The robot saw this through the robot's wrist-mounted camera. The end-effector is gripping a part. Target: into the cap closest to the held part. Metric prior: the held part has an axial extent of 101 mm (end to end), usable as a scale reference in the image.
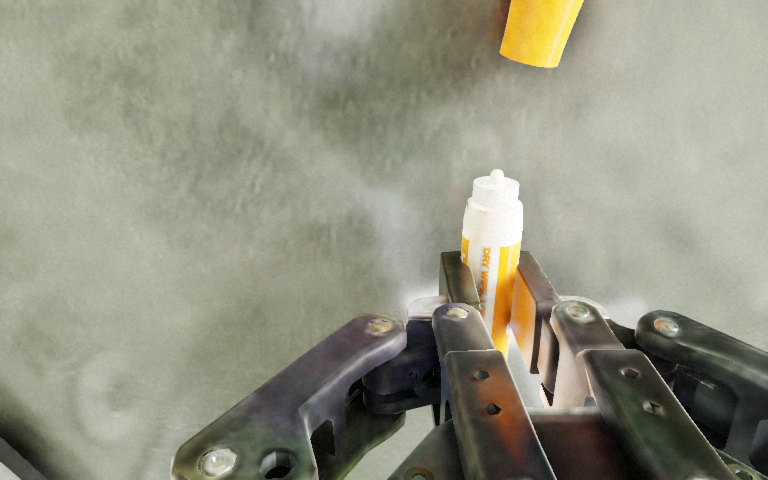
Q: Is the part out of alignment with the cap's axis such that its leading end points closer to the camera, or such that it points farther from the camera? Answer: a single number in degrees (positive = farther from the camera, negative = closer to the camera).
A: +5
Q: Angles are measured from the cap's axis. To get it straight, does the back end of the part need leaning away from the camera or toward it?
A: Away from the camera
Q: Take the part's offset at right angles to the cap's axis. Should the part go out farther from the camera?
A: Yes
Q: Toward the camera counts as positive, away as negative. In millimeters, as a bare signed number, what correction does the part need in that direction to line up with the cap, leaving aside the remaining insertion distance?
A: -7
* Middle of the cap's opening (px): [528, 58]
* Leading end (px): [497, 169]
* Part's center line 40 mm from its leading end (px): [486, 293]
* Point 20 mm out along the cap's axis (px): [506, 130]
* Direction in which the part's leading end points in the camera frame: [0.00, -0.91, -0.41]
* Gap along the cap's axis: 29 mm
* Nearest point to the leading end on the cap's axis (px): [497, 159]
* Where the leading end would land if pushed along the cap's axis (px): [529, 64]
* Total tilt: 12 deg
